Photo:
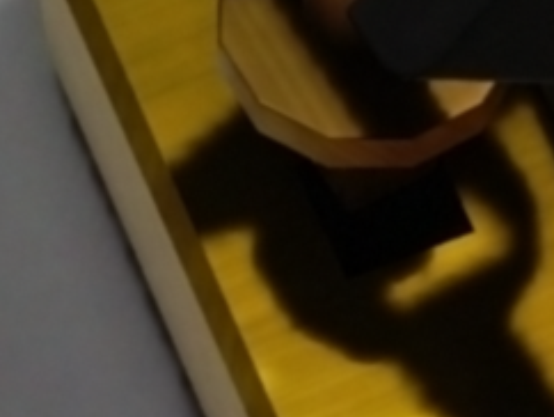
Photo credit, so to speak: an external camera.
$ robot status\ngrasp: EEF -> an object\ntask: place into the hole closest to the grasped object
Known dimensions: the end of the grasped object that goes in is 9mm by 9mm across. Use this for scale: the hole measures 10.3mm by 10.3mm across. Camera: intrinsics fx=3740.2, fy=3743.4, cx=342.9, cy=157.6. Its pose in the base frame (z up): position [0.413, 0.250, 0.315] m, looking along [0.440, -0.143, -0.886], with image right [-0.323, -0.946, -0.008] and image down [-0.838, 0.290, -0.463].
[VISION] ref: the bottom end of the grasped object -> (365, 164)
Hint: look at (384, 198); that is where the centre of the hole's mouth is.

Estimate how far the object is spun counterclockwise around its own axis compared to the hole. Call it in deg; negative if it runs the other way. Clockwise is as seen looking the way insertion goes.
+8

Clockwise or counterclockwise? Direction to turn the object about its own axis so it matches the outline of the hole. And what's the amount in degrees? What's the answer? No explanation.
Clockwise, 8°

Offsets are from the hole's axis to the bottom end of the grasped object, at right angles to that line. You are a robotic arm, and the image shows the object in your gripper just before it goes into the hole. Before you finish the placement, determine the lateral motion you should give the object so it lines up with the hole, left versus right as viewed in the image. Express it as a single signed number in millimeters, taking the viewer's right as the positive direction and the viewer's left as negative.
+2 mm

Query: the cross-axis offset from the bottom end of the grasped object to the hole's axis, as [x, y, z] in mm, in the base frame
[-3.2, -0.6, 0.0]

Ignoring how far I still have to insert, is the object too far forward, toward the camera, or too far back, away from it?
It's too far back.

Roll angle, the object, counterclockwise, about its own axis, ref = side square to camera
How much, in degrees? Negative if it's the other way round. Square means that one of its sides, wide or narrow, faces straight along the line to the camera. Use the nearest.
+32

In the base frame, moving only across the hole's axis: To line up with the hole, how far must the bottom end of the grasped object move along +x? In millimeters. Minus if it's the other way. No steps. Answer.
-3

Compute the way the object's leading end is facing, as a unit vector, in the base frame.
[0.00, 0.02, -1.00]

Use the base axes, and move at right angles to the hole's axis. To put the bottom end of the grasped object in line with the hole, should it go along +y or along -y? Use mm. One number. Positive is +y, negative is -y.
-1
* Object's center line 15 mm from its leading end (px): (367, 79)
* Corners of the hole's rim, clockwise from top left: (303, 168), (417, 126), (466, 228), (350, 272)
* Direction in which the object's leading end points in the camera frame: [-0.01, 0.47, 0.88]
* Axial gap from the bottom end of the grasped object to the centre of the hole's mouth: 1 mm
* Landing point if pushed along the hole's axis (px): (365, 169)
